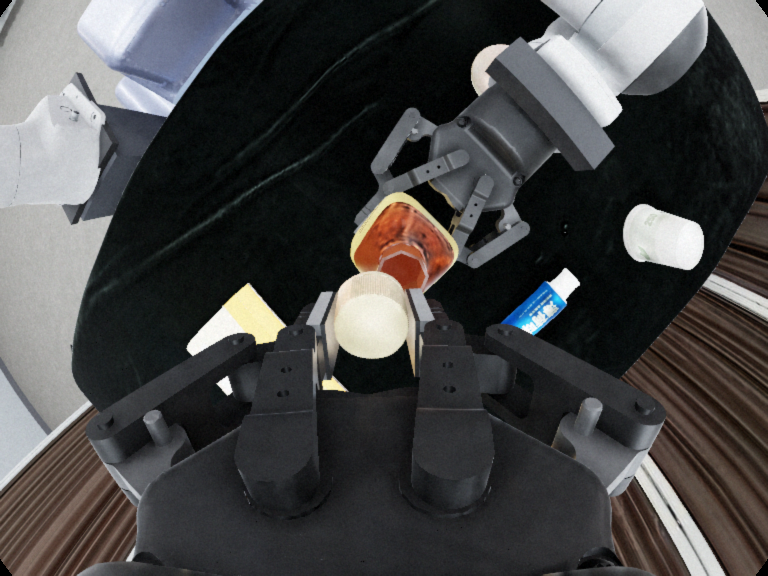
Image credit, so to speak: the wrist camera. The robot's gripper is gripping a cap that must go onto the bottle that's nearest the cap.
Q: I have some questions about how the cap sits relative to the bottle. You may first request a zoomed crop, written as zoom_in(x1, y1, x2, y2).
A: zoom_in(280, 180, 480, 380)
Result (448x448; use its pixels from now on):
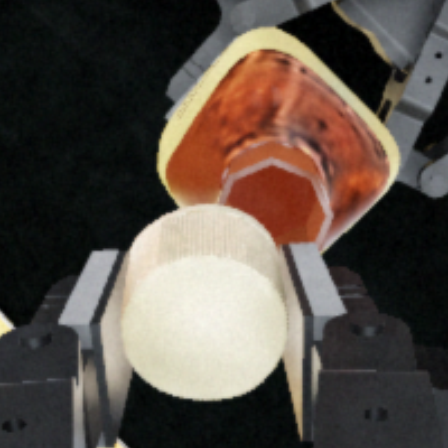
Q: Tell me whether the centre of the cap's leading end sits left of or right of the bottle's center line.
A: Left
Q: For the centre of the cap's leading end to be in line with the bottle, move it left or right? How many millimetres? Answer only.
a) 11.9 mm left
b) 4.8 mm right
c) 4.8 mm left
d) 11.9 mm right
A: d
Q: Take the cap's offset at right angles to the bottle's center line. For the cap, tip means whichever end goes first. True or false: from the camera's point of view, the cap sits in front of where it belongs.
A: False
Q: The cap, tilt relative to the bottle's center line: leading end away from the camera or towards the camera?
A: Towards
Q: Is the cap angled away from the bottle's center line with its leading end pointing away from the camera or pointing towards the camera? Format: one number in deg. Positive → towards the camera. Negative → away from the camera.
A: 4.1
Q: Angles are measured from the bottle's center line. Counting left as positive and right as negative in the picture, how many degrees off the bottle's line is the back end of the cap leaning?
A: -5.7°
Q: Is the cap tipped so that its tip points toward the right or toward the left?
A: Its tip points toward the left.
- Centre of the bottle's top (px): (272,216)
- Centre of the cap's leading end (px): (204,272)
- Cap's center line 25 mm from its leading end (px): (203,331)
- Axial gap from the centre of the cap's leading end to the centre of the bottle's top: 3.2 mm
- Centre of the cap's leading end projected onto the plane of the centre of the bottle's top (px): (205,266)
